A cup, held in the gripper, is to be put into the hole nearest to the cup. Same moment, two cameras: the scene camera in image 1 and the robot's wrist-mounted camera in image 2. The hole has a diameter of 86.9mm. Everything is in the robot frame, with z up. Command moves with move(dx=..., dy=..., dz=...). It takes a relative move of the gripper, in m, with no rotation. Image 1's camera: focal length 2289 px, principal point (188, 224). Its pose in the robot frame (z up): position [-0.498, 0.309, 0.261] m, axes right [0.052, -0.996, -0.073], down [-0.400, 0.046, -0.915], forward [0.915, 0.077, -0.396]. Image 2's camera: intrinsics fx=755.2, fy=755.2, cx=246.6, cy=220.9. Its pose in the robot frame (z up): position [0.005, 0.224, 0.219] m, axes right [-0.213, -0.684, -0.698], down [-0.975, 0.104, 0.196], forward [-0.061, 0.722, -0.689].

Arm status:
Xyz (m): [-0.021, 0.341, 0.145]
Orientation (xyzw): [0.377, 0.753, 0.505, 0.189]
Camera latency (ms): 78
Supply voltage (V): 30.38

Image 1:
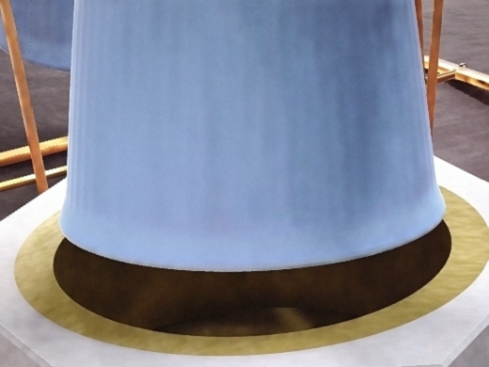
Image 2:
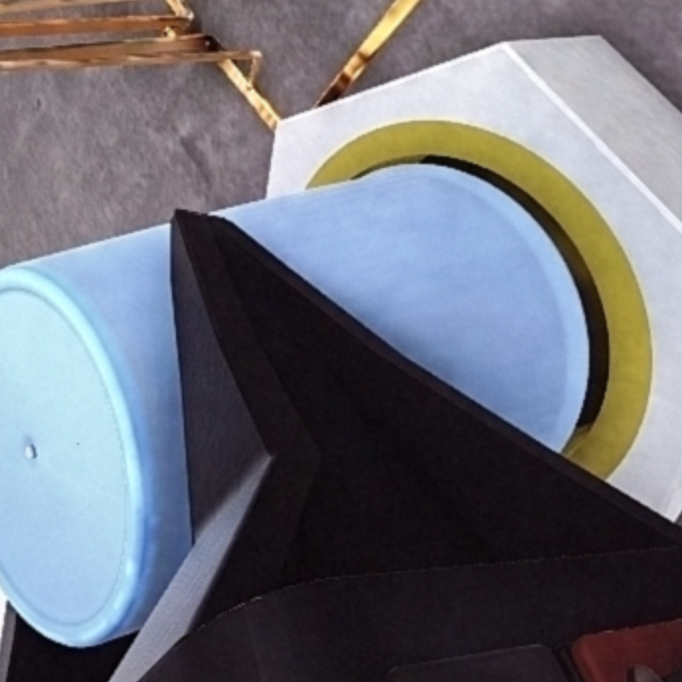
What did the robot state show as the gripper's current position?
[-0.021, 0.341, 0.145]
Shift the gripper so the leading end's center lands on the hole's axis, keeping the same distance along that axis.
move(dx=0.000, dy=0.001, dz=0.000)
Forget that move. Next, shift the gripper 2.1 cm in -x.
move(dx=-0.021, dy=0.000, dz=0.000)
